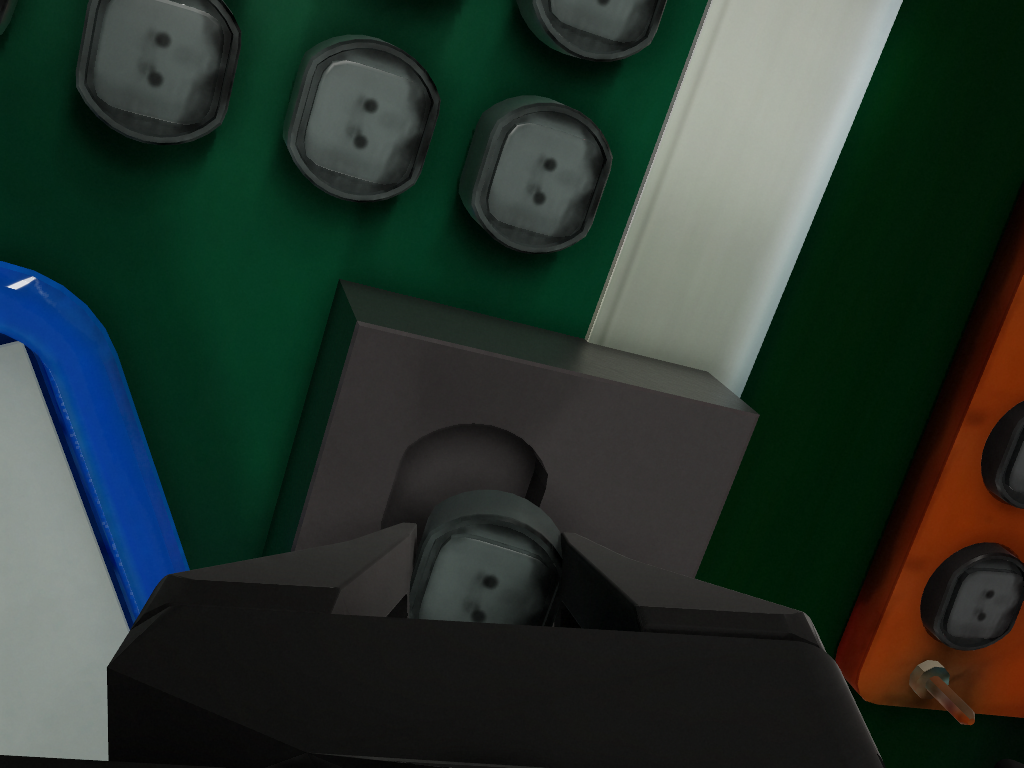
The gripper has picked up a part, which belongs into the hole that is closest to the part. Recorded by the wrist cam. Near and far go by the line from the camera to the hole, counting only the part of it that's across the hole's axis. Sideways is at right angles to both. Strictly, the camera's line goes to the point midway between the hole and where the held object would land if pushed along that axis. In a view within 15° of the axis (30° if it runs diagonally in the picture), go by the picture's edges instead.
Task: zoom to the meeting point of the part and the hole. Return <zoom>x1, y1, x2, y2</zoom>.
<zoom>240, 340, 620, 720</zoom>
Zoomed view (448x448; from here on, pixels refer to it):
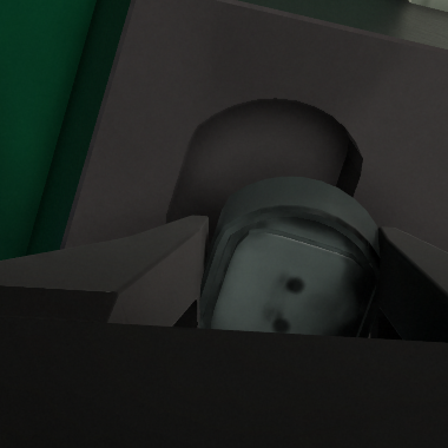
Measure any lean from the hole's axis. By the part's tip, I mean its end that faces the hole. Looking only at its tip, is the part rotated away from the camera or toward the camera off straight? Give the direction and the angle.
Away from the camera, 11°
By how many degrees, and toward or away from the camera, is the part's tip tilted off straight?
11 degrees, away from the camera.
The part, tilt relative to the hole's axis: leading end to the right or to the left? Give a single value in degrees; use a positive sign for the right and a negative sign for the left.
12
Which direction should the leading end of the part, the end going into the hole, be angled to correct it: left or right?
left
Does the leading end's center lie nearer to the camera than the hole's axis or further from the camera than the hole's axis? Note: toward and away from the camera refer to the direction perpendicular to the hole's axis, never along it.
Further
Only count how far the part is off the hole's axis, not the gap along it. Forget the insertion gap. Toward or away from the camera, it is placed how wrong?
Too far away from the camera
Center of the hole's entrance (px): (265, 194)
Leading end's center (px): (291, 263)
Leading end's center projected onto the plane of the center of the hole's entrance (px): (263, 205)
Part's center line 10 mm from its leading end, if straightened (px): (307, 299)
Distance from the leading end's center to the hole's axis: 0.20 cm
